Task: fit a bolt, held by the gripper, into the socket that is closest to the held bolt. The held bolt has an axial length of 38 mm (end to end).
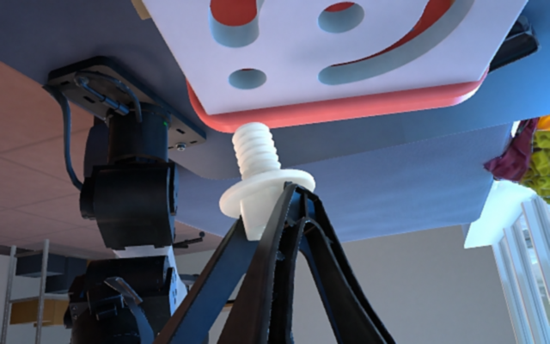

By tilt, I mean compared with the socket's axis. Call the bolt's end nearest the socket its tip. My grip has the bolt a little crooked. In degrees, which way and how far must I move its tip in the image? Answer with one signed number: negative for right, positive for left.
-9°

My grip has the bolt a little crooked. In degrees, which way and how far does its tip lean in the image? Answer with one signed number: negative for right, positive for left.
9°

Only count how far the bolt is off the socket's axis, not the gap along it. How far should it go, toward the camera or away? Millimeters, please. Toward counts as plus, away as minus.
-9 mm

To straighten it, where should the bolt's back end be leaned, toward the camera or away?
It should be leaned away from the camera.
